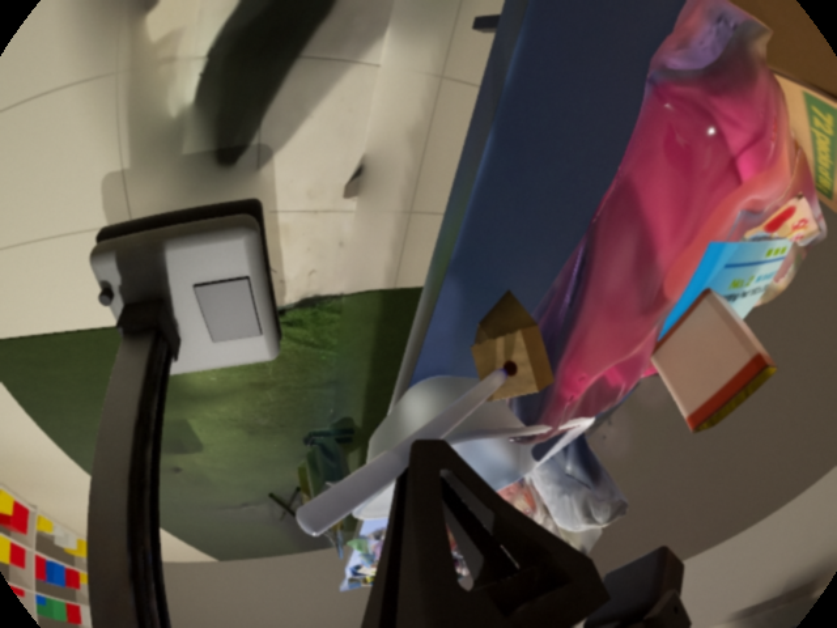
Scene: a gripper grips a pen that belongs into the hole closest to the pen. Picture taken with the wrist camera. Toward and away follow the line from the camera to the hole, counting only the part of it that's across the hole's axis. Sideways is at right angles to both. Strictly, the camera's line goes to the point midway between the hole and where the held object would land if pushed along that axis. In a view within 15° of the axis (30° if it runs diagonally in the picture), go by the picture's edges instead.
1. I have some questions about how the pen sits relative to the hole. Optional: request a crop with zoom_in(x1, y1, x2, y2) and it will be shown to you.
zoom_in(430, 310, 570, 450)
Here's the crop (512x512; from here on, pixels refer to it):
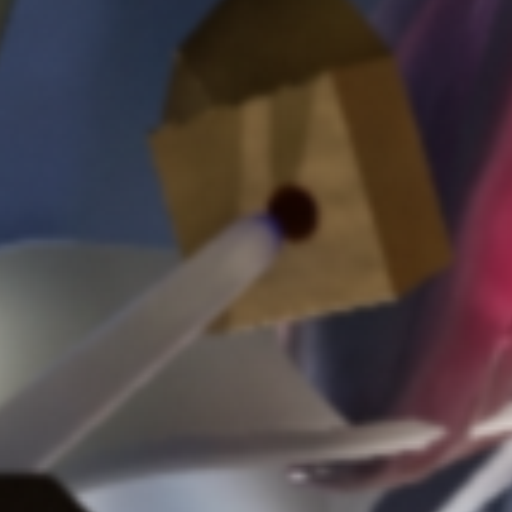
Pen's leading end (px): (265, 232)
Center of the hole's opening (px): (292, 213)
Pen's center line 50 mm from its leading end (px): (121, 355)
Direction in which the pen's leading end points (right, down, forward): [0.58, -0.18, 0.79]
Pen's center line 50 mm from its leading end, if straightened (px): (74, 308)
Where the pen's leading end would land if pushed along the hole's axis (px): (272, 229)
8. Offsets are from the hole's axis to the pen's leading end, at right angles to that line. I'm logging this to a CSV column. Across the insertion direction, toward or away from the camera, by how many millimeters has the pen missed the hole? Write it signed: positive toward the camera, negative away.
-4.8
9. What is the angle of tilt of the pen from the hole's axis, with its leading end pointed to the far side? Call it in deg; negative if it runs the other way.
+5
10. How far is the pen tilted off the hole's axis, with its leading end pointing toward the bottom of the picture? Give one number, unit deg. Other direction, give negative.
-9
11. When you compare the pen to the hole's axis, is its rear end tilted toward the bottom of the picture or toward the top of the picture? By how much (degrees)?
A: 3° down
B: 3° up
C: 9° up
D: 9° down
D
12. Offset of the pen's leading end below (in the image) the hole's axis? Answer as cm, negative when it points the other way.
+0.11
